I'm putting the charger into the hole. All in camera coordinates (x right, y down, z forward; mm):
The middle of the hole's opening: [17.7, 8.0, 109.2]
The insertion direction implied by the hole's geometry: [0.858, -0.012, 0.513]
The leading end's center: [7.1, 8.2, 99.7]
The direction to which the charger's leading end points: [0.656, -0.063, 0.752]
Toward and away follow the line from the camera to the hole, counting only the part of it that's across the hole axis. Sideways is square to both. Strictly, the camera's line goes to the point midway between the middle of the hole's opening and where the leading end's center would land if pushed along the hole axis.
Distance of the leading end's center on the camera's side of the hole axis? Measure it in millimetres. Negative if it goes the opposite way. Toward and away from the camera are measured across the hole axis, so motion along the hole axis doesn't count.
2.7

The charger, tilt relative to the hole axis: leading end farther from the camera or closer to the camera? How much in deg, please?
18 degrees farther

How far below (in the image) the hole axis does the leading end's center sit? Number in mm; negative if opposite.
0.4

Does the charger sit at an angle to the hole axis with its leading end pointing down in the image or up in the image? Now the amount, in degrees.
5 degrees up
